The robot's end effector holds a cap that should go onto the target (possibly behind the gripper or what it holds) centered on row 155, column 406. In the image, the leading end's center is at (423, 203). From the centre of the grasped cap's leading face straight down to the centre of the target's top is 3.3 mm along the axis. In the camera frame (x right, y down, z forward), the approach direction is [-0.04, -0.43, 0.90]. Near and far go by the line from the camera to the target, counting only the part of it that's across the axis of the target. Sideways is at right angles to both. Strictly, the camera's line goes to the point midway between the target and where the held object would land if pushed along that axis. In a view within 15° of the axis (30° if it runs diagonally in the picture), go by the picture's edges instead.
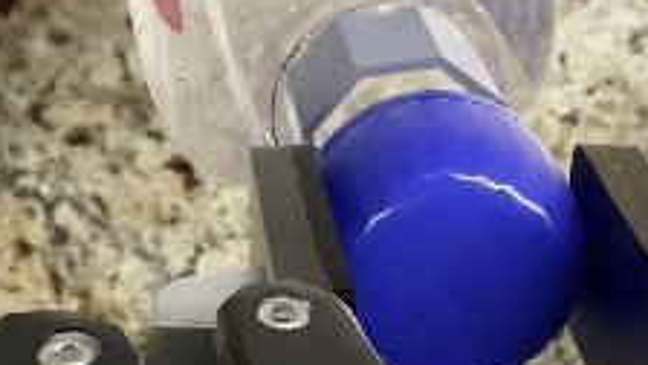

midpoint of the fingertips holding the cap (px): (433, 227)
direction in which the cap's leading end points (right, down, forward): [-0.02, -0.40, 0.92]
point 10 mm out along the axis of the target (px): (421, 195)
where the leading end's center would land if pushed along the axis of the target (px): (418, 190)

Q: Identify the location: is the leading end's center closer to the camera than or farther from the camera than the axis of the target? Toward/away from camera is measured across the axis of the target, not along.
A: farther

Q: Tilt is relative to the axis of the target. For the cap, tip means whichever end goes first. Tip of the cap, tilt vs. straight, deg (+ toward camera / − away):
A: -2°

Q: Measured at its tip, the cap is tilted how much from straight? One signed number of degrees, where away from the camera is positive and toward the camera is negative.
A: +2°
